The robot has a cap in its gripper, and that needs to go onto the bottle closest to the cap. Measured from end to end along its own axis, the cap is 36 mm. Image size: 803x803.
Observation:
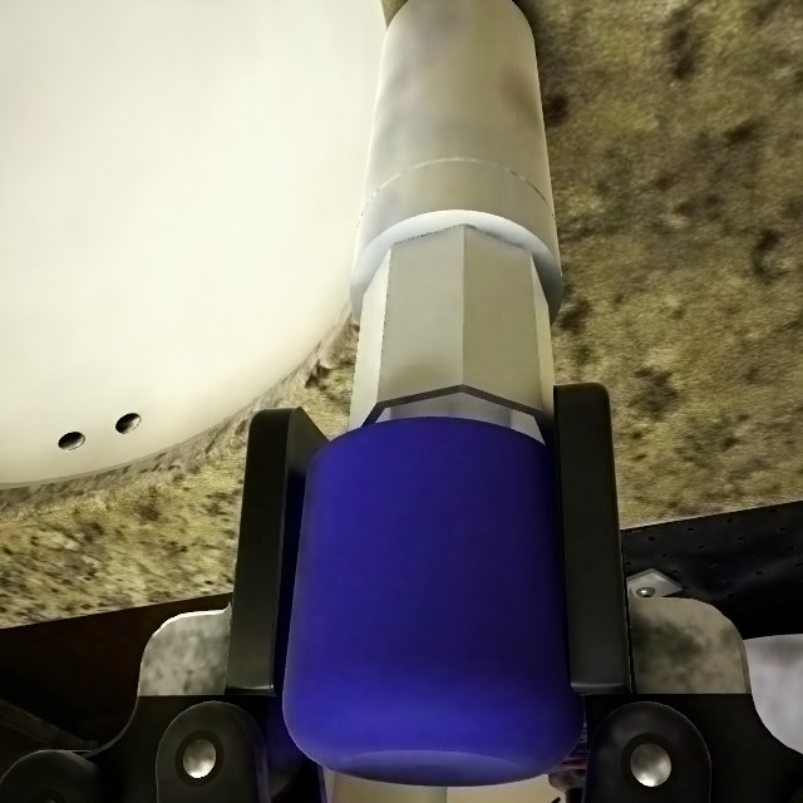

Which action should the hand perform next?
Tilt the cap's back end 6° to the near side, pivoting on its leading end. Move the cap 2.2 mm right and 1.5 mm to the near side. Then guide it straight on.
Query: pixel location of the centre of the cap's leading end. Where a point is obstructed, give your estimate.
(436, 487)
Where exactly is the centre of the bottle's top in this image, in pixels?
(453, 456)
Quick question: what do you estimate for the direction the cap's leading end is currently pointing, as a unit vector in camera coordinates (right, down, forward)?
[0.04, -0.83, 0.56]
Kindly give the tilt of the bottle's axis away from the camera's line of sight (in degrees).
53
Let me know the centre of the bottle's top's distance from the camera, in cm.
11.5 cm
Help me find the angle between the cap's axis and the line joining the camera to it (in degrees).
62
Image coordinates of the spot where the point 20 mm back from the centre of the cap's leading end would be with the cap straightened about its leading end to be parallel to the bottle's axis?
(432, 623)
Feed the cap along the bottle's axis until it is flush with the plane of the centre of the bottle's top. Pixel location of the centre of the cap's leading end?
(437, 462)
